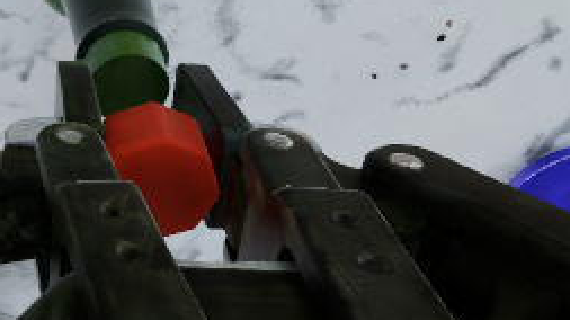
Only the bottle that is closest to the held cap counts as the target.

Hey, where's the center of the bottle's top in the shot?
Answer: (128, 89)
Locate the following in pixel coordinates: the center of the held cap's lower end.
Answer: (145, 152)
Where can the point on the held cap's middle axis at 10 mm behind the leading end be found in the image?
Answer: (154, 180)
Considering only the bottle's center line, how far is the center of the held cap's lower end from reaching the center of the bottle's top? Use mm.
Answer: 27.0 mm
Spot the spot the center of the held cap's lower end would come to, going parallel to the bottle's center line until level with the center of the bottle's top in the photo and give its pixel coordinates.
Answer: (127, 82)
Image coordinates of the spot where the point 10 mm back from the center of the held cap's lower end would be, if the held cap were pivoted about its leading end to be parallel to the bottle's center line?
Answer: (153, 184)
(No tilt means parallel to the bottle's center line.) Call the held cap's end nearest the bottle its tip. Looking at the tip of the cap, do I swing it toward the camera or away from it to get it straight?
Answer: Toward
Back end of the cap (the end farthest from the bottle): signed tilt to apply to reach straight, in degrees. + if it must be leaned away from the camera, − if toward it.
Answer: 5°
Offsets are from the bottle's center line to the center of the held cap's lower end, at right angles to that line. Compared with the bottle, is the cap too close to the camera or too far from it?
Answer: Too close
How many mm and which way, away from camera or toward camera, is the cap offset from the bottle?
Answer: 2.1 mm toward the camera.
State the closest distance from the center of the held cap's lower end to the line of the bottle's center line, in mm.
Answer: 2.1 mm
